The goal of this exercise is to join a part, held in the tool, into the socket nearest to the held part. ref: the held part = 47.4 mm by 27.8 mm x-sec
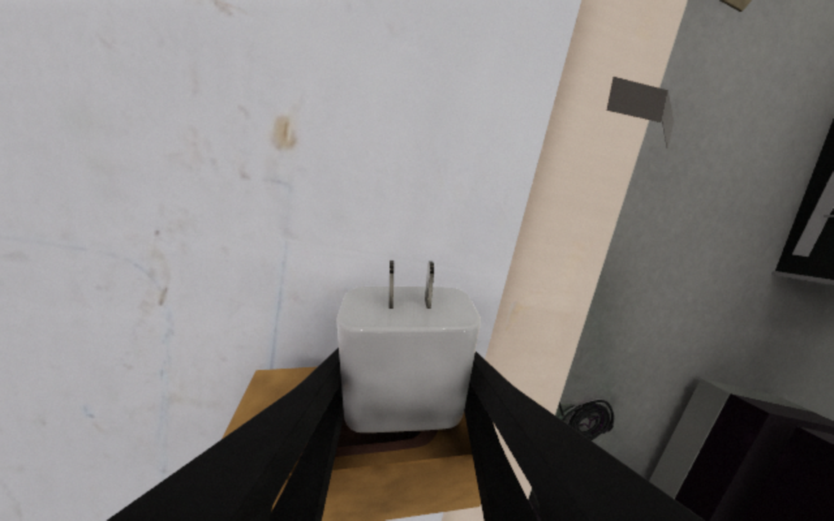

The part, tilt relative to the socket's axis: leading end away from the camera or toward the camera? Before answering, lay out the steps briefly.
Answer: If it were straight, the part would be seen about 32° from end-on
It's seen about 38° from end-on
Its back end leans 38 - 32 = 6° away from the camera, so its leading end points toward the camera
Answer: toward
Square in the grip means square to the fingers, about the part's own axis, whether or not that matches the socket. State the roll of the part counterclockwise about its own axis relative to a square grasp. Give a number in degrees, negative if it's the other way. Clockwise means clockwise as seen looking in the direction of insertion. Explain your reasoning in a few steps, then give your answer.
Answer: Across its leading end, its midline runs from (348, 403) to (457, 399)
Square in the fingers, that would run from (348, 401) to (458, 401)
So it's rolled about 3° counterclockwise
Answer: 3
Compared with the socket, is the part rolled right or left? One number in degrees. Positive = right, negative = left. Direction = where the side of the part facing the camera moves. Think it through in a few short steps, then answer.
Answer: Across its leading end, its midline runs from (348, 403) to (457, 399)
Matched to the socket, that would run from (347, 405) to (457, 397)
So it's rolled about 3° left
Answer: -3
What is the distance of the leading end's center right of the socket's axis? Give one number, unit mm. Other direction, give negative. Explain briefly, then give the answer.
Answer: Leading end at (404, 401), socket at (366, 405)
Gap along the axis ≈ 4.2 mm
Pushed straight in, it lands at (403, 407)
Its miss has a component of 37.6 px right
Scale that way ≈ 2.33 px/mm
Offset = 37.6 / 2.33 = 16.1 mm
Answer: 16.1
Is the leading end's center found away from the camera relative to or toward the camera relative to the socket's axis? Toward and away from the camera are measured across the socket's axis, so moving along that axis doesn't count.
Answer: toward
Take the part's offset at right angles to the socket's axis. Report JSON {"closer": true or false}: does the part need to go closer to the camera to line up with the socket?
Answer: {"closer": false}
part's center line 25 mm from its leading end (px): (406, 355)
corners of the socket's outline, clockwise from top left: (313, 378), (418, 371), (428, 437), (295, 451)
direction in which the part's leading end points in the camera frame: [-0.06, 0.92, 0.38]
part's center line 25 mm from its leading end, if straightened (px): (406, 361)
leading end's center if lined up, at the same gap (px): (366, 399)
